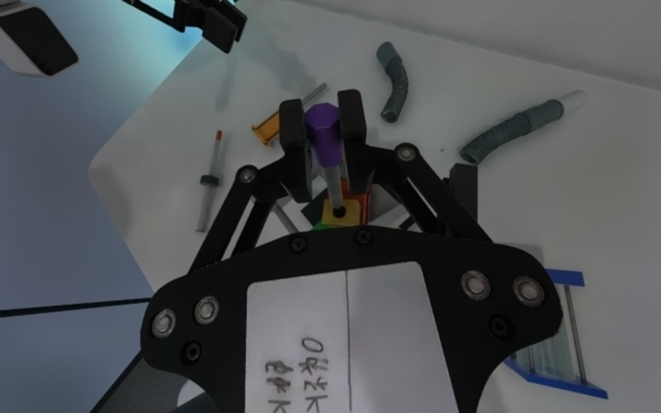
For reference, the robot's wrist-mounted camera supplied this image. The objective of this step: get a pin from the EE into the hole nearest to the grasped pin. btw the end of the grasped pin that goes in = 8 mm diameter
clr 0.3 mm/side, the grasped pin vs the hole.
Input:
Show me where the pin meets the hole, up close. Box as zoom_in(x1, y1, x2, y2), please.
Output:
zoom_in(270, 150, 370, 250)
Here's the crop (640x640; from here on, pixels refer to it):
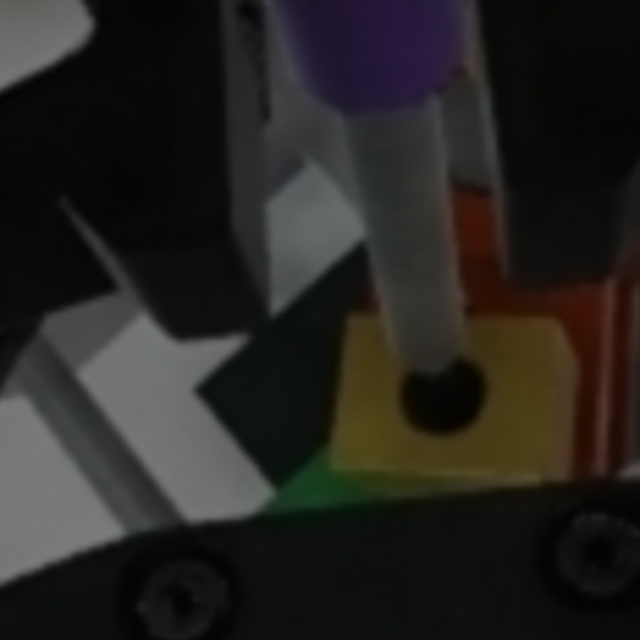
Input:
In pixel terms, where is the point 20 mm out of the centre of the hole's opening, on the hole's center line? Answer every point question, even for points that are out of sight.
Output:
(393, 334)
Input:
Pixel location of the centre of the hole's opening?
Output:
(442, 393)
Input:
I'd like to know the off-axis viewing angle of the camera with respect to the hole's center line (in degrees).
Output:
21 degrees
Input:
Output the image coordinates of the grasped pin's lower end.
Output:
(429, 353)
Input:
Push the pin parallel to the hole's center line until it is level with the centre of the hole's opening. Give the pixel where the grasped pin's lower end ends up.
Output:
(437, 363)
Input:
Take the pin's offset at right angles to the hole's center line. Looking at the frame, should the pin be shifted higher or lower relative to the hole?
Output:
Lower
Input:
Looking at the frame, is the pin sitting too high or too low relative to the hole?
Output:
Too high
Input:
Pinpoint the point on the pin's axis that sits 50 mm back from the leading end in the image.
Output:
(379, 61)
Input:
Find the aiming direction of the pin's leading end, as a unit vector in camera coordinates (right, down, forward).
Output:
[0.10, 0.43, 0.89]
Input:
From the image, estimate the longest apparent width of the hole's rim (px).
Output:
81 px
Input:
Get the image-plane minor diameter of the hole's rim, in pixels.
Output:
74 px
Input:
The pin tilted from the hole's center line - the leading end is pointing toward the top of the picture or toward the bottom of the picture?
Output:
Down
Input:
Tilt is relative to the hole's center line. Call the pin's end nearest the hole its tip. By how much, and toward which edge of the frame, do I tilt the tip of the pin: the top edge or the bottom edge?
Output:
8° toward the top edge
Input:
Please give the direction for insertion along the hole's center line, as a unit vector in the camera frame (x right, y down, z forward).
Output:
[0.27, 0.30, 0.91]
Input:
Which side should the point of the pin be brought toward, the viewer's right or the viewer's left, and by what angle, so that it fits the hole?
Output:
The viewer's right, 10°
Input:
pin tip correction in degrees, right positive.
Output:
10
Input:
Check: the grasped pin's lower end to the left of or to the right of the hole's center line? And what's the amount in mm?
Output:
Left, 0.5 mm
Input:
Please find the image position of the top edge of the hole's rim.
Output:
(442, 354)
